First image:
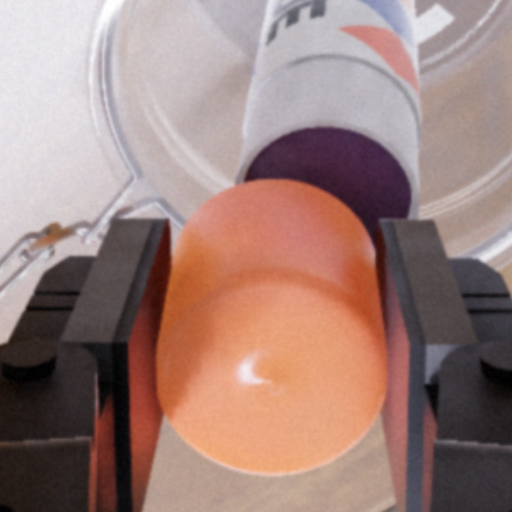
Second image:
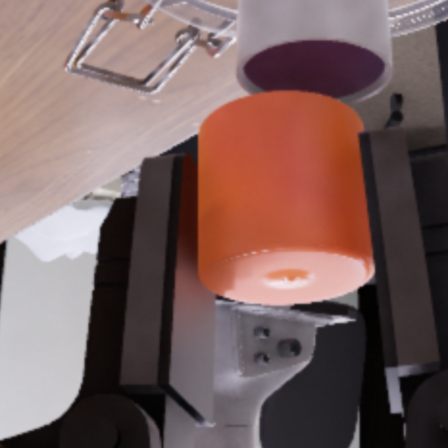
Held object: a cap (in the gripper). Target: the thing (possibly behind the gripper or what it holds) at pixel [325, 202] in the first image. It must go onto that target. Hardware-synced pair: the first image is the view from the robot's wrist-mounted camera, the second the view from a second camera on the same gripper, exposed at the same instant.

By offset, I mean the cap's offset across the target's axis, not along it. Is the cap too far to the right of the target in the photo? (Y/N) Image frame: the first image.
N
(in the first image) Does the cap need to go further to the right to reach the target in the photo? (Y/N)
Y
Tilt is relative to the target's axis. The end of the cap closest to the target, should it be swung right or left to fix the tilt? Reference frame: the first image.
It should be swung right.
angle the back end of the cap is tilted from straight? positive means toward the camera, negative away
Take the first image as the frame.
+7.6°
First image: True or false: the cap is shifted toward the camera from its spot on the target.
False
